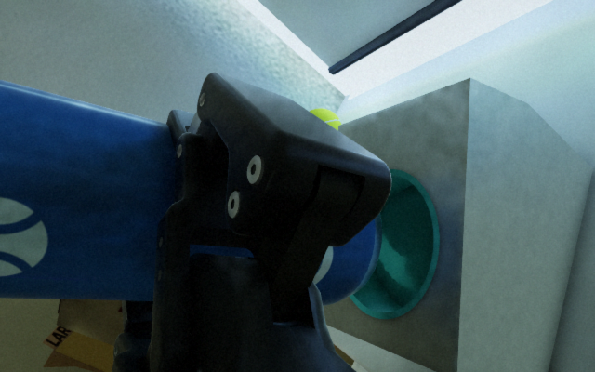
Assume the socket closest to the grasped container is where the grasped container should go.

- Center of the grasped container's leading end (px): (343, 237)
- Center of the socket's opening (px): (380, 241)
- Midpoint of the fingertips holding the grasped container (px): (167, 192)
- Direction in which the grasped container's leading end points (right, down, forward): [0.84, 0.18, 0.52]
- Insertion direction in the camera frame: [0.87, 0.16, 0.47]
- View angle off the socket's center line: 49 deg
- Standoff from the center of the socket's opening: 23.3 mm
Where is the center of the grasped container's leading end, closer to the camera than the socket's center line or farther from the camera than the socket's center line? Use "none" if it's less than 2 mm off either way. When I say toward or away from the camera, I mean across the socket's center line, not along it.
Farther
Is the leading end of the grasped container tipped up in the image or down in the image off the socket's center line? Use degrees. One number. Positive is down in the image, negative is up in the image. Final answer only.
1
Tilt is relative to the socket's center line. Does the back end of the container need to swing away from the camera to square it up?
Yes
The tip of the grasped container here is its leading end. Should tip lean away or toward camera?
toward
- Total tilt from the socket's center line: 3 deg
